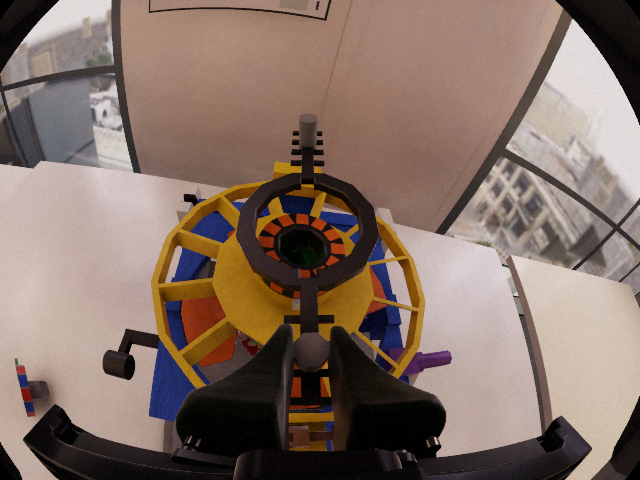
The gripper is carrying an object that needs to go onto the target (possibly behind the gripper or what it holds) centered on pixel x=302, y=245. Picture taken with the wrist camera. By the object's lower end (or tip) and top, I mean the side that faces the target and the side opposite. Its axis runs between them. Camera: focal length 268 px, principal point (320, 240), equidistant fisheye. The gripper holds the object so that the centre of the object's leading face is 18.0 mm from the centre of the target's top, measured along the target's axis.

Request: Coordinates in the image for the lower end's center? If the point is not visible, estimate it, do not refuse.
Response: (307, 227)

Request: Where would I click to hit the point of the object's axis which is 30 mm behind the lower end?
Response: (308, 195)

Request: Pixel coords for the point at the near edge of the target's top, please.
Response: (293, 282)

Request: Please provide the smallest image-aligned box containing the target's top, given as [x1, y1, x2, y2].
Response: [258, 213, 345, 284]

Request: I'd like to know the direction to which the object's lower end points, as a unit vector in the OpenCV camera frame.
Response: [-0.06, 0.55, 0.83]

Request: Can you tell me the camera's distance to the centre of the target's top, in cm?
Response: 18.3 cm

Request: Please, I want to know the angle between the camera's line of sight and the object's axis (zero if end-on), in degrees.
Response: 36 degrees

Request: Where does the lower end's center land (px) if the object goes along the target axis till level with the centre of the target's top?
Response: (303, 245)

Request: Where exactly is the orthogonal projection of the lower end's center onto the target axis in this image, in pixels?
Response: (307, 227)

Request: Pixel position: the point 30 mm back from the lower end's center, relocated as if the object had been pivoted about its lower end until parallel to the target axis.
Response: (317, 191)

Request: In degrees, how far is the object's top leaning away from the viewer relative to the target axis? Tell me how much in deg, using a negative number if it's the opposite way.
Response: -8

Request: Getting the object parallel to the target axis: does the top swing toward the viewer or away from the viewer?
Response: away

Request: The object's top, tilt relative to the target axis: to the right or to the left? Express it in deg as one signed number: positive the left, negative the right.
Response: 8

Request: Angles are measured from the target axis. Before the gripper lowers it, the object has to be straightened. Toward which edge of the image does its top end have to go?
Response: Right

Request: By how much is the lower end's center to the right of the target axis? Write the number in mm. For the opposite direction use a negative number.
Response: 0

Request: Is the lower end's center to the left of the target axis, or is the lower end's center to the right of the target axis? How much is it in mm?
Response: 0 mm

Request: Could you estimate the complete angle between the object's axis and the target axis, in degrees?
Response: 11 degrees
